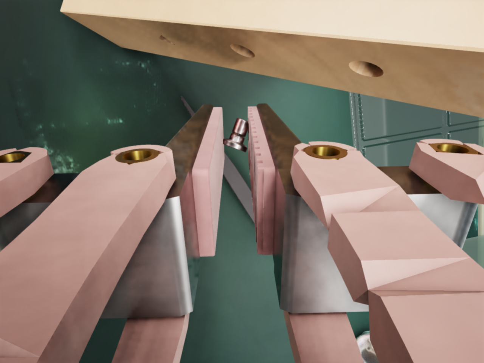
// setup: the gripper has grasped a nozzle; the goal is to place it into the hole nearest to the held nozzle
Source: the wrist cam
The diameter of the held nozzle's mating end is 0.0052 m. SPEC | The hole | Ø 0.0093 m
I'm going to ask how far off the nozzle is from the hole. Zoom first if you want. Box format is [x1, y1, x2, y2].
[180, 40, 320, 180]
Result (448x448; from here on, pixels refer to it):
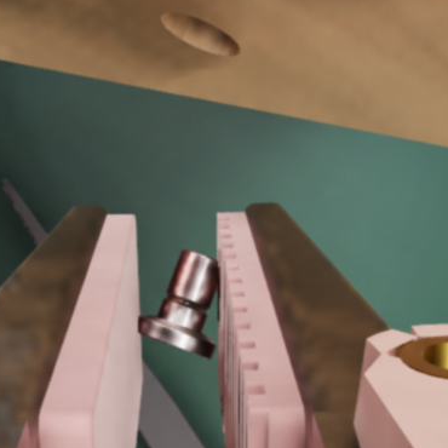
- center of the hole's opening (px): (200, 35)
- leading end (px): (204, 256)
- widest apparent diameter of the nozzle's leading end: 47 px
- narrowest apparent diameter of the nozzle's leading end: 4 px
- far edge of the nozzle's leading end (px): (202, 258)
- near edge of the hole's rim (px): (204, 21)
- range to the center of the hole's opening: 11.5 cm
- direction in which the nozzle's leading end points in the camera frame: [0.35, -0.93, -0.11]
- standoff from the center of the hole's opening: 22 mm
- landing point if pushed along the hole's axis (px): (280, 59)
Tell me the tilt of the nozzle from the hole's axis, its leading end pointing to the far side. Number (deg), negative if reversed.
-2
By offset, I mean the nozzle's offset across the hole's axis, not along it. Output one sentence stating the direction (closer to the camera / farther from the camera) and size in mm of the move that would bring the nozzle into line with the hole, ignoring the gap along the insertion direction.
Move it 3 mm farther from the camera.
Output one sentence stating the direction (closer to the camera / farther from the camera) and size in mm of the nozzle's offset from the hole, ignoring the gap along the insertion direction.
The nozzle is 3 mm closer to the camera.
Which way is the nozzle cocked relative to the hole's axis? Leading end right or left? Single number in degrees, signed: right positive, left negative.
-1
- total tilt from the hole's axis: 2°
